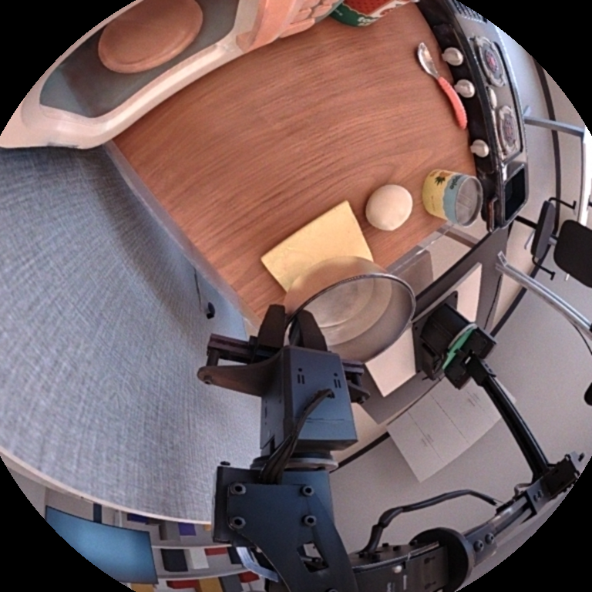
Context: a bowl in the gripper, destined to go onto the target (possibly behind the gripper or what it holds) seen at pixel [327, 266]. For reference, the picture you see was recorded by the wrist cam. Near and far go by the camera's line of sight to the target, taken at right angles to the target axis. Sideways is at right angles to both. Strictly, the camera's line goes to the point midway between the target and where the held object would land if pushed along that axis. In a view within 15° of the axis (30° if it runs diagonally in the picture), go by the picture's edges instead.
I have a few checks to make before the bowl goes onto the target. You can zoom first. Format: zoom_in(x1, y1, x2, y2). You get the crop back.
zoom_in(190, 130, 440, 380)
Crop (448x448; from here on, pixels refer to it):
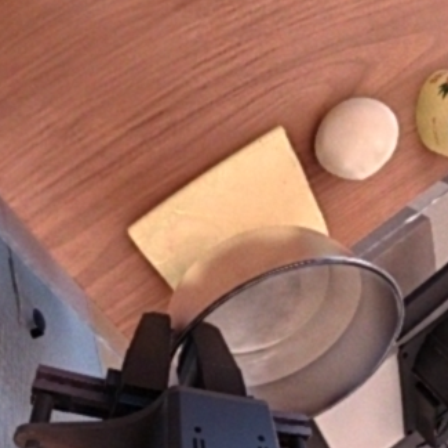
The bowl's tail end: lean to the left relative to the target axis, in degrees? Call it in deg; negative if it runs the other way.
10
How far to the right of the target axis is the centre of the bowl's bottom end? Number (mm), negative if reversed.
-16.1
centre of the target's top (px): (245, 243)
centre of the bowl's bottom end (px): (257, 297)
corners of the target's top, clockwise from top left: (125, 233), (284, 126), (337, 253), (211, 343)
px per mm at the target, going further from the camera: 1.3
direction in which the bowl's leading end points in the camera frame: [-0.21, -0.64, 0.74]
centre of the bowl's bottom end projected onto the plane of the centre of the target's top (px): (225, 260)
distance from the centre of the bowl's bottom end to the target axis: 16.1 mm
